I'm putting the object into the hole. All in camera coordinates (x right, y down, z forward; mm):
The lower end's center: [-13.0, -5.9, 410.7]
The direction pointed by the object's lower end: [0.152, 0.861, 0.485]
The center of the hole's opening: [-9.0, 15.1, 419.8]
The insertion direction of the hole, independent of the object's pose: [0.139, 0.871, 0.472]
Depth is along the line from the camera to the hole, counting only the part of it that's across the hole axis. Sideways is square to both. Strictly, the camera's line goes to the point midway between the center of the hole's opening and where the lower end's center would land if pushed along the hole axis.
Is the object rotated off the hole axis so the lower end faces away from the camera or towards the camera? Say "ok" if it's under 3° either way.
ok
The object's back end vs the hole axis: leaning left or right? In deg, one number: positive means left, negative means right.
0.8
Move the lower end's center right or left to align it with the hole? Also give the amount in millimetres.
Right, 0.6 mm
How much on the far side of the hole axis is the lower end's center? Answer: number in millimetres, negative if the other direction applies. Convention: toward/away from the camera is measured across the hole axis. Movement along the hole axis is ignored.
2.0
